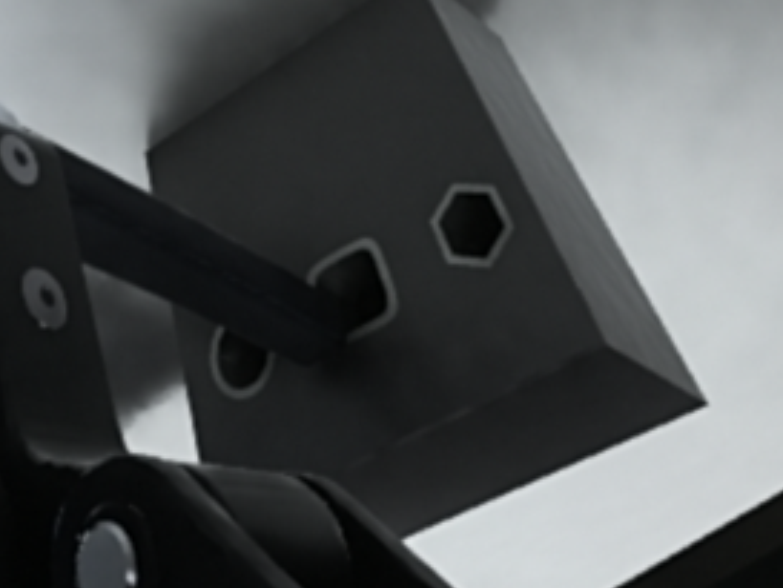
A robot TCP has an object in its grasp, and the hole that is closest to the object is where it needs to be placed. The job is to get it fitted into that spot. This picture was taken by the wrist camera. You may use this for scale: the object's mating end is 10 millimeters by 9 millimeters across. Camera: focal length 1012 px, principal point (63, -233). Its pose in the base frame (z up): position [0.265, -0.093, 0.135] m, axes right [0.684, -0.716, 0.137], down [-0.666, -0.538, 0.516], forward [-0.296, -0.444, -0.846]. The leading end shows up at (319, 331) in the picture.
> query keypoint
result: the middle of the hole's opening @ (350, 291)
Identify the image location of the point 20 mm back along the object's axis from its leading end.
(240, 294)
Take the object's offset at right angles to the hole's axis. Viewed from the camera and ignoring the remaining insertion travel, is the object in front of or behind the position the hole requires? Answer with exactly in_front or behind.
behind
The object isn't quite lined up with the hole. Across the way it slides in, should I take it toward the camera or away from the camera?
toward
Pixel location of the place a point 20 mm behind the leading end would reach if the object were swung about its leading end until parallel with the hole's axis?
(238, 292)
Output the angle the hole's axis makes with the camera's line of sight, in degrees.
37
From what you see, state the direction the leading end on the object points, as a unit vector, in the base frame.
[-0.01, -1.00, -0.02]
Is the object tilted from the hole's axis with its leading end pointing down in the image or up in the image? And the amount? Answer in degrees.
0°
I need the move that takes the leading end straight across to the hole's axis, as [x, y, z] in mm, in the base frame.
[7.0, 0.0, -3.2]
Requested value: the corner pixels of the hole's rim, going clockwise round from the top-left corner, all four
(311, 274), (369, 241), (393, 309), (331, 343)
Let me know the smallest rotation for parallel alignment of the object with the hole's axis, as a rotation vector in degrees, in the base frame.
[-1, 0, 1]
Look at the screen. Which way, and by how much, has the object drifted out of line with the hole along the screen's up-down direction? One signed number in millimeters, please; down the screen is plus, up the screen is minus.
+7.4 mm
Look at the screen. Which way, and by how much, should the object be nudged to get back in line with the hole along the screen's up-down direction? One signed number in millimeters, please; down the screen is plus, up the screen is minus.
-7.4 mm
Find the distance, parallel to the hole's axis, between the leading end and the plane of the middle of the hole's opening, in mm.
1.1 mm
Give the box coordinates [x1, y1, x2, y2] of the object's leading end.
[287, 291, 353, 373]
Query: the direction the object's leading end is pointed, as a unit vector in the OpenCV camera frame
[0.71, 0.54, 0.46]
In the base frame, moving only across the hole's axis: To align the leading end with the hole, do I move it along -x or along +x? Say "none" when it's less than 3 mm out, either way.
+x
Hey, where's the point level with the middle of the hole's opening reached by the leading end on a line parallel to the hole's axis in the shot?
(323, 333)
